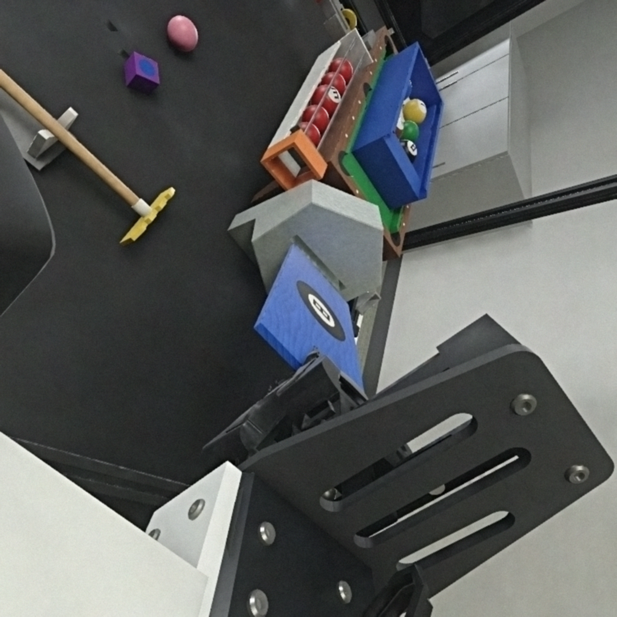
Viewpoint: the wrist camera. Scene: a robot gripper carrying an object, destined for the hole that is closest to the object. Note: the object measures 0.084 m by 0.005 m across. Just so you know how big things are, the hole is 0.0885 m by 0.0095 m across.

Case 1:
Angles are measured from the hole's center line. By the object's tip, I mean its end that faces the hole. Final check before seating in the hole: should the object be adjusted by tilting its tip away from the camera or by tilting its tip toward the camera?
It should be adjusted by tilting its tip 27° toward the camera.
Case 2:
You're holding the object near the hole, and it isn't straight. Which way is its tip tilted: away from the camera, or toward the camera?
away
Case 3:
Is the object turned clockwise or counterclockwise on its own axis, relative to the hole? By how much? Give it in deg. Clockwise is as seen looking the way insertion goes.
Counterclockwise, 5 degrees
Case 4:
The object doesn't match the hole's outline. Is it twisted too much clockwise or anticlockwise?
anticlockwise
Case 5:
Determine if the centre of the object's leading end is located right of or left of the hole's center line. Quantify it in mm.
Right, 0.3 mm
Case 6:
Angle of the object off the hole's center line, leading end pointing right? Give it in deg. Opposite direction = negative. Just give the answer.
1
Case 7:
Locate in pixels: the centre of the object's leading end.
[320, 276]
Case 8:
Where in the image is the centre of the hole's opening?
[319, 265]
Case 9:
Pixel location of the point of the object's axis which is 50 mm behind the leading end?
[319, 292]
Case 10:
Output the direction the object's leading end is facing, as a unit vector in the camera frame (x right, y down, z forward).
[0.04, -0.36, 0.93]
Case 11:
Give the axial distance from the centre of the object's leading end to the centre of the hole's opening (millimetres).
16.6 mm
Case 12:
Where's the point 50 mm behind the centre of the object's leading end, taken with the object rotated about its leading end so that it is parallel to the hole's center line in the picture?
[321, 313]
